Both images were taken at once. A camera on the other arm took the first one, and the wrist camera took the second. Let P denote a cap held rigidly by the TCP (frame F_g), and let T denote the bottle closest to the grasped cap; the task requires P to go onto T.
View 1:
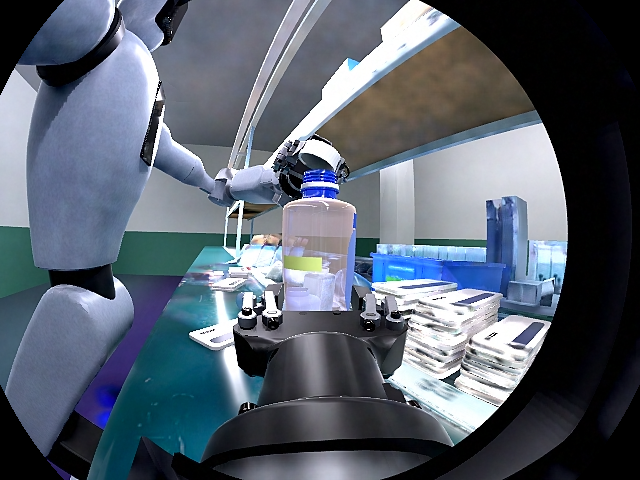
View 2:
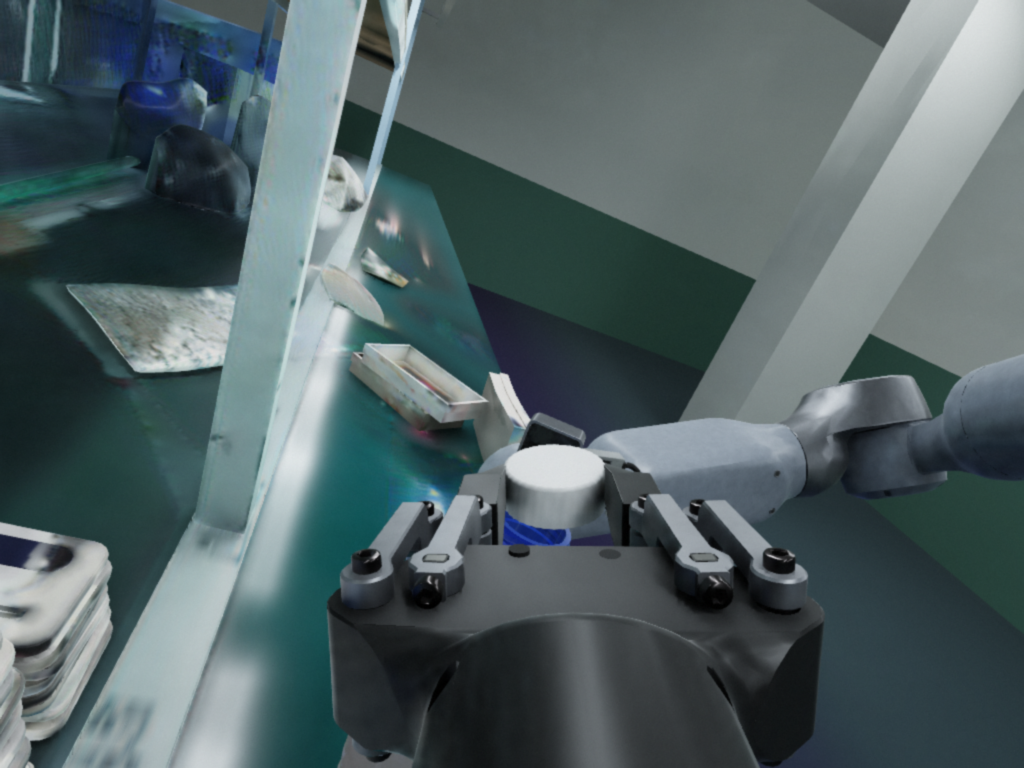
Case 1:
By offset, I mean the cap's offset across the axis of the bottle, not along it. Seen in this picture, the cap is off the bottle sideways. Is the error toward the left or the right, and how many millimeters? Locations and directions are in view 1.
Toward the left, 3.9 mm
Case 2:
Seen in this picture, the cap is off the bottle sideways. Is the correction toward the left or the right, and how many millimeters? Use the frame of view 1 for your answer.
Toward the right, 3.9 mm
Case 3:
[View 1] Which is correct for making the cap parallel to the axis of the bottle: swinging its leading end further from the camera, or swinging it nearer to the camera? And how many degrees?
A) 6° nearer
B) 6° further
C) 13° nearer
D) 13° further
B
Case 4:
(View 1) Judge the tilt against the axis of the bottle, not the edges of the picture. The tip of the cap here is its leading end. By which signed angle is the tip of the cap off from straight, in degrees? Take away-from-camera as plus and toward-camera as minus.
-6°
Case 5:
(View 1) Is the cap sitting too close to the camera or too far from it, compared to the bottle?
Too close
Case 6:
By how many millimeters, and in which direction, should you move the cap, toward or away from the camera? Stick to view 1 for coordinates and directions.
4.3 mm away from the camera
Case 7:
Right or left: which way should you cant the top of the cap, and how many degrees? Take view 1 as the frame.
Left, 23 degrees
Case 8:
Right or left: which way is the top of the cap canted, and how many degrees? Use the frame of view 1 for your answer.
Right, 23 degrees
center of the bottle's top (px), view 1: (320, 173)
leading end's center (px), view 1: (316, 163)
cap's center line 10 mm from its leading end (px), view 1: (320, 155)
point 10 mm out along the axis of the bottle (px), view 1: (320, 163)
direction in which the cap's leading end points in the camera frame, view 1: [-0.42, 0.90, -0.09]
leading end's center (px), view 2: (554, 502)
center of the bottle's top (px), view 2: (533, 520)
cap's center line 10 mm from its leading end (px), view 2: (554, 477)
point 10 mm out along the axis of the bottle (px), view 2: (544, 498)
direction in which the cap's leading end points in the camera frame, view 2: [0.02, 0.95, 0.32]
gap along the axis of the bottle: 8.1 mm
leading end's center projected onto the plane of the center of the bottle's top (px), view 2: (545, 520)
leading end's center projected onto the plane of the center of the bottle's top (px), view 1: (315, 172)
